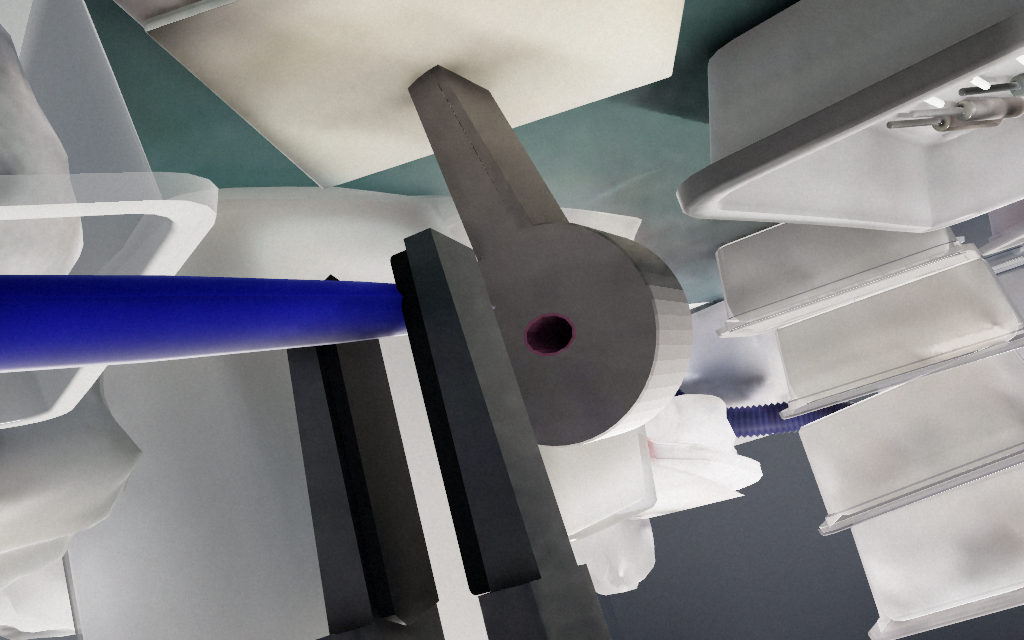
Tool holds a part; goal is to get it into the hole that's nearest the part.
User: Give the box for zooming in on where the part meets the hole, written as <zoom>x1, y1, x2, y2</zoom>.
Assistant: <zoom>470, 230, 600, 360</zoom>
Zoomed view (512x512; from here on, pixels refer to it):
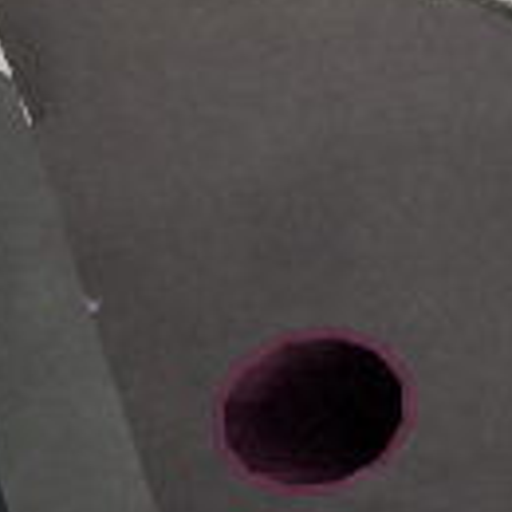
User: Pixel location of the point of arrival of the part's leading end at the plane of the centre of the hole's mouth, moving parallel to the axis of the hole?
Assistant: [315, 319]
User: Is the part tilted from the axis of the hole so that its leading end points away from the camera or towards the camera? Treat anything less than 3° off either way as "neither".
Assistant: Away
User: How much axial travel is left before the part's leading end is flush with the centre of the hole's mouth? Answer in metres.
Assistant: 0.025 m
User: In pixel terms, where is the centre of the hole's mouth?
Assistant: [312, 412]
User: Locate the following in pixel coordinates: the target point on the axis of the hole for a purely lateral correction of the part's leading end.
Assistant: [89, 411]
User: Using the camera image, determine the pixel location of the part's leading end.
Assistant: [93, 305]
